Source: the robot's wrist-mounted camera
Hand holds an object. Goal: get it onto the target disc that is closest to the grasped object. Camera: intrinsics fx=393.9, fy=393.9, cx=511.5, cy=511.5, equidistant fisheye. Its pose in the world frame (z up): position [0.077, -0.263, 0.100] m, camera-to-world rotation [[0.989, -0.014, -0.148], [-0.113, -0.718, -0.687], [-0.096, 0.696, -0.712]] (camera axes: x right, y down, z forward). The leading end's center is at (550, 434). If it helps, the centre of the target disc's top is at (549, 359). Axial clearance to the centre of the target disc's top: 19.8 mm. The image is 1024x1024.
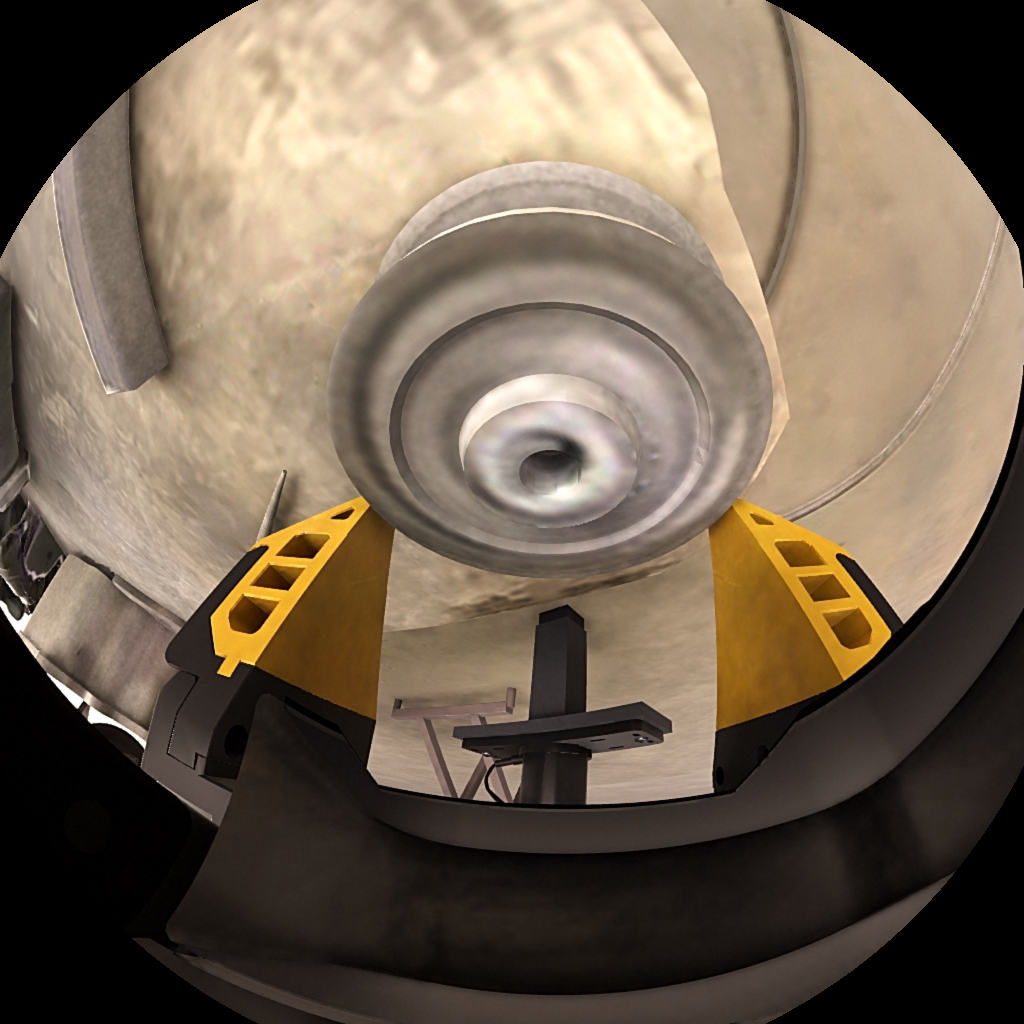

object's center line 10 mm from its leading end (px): (550, 463)
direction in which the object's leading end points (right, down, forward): [0.07, -0.76, 0.65]
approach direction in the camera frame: [0.10, -0.70, 0.71]
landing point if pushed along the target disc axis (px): (551, 394)
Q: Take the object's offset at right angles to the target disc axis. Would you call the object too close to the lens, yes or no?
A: No
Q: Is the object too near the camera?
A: No
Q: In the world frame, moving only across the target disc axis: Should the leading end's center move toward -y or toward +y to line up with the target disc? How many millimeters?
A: 10.2 mm +y
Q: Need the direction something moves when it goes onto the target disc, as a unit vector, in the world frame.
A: [0.00, 0.00, -1.00]
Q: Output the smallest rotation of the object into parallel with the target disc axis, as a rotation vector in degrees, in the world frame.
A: [-5, -1, 0]
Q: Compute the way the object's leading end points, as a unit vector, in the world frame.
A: [-0.02, 0.09, -1.00]
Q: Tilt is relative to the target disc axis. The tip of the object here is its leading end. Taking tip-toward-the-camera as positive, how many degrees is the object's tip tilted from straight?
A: 5 degrees
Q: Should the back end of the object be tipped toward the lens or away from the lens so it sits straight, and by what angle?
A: Toward the lens, 5°
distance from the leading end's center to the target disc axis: 10.2 mm
